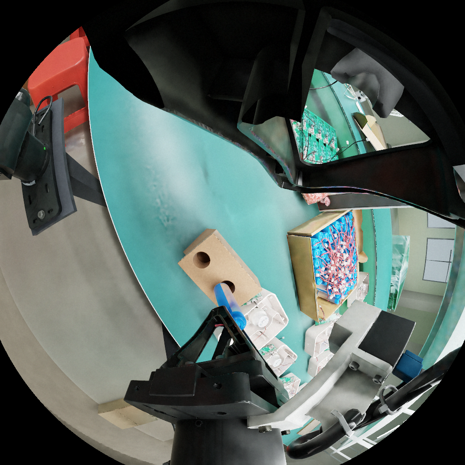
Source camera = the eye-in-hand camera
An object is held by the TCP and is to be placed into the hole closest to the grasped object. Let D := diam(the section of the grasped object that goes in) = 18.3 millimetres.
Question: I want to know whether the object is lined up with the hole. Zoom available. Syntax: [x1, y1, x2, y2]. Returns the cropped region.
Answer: [170, 250, 270, 350]
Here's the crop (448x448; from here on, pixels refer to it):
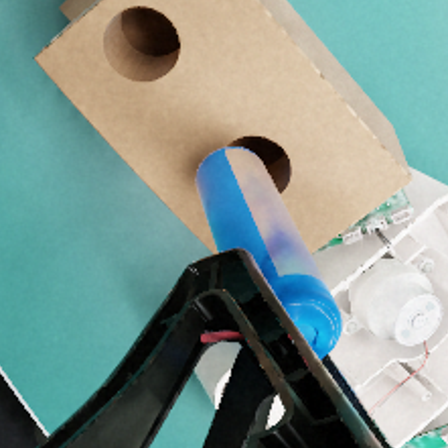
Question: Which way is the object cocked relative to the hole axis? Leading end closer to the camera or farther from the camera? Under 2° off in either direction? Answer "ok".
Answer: closer
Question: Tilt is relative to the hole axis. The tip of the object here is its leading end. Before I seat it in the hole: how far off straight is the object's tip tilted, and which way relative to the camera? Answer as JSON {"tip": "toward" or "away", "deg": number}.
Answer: {"tip": "toward", "deg": 3}
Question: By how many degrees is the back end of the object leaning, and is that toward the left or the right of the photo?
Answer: 15°, toward the right.
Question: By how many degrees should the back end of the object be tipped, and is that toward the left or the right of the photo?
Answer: 15°, toward the left.
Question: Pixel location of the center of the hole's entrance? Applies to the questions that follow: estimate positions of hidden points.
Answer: (253, 170)
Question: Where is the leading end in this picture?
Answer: (229, 176)
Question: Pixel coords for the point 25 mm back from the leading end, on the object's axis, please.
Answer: (251, 227)
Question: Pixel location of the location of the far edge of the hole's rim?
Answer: (250, 203)
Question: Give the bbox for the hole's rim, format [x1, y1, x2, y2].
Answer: [215, 135, 291, 203]
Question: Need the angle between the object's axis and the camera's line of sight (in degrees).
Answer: 31
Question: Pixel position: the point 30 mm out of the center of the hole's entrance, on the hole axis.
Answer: (250, 224)
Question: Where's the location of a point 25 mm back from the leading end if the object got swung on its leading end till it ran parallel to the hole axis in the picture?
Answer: (223, 221)
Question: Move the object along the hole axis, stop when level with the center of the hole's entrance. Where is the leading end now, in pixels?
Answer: (230, 168)
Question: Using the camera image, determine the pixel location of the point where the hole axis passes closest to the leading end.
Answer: (253, 178)
